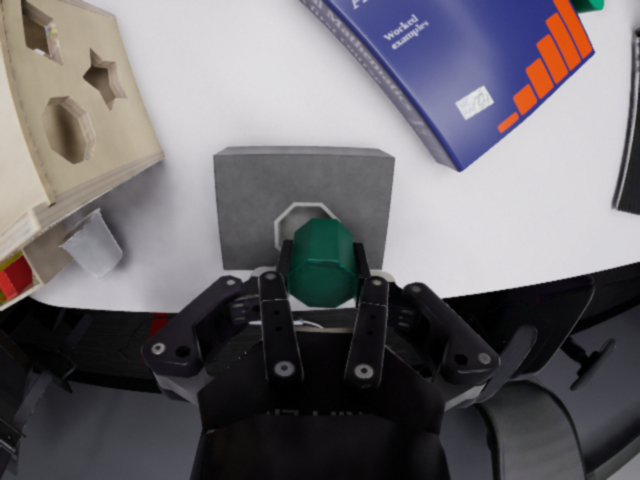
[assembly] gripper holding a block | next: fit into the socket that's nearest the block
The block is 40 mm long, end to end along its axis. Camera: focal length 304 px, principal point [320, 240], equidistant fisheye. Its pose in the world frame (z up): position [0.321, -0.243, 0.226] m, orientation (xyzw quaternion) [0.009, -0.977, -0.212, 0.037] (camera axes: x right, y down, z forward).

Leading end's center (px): [323, 242]
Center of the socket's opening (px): [307, 234]
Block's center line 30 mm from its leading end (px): [322, 274]
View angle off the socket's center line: 23.5 degrees
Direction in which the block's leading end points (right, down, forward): [0.03, -0.60, 0.80]
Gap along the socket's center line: 7 mm
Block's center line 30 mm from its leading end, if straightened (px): [327, 265]
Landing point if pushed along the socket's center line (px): [322, 238]
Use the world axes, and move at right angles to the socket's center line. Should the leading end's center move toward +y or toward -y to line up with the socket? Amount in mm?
-y, 3 mm
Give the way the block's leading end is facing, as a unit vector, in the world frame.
[-0.09, -0.21, -0.97]
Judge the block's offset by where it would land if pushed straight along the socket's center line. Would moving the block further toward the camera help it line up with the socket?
Yes
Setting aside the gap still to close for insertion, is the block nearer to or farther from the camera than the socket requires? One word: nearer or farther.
farther
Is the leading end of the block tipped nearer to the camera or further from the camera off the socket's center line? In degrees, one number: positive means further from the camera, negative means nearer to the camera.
-11.4
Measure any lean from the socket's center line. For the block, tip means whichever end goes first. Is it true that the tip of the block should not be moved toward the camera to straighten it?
Yes
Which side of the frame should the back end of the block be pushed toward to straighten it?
Right
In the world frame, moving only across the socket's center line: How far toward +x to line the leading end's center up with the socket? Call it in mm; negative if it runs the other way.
10
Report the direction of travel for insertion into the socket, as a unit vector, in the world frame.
[0.00, 0.00, -1.00]
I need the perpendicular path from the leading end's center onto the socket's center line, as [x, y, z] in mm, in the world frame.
[10.1, -2.6, 0.0]
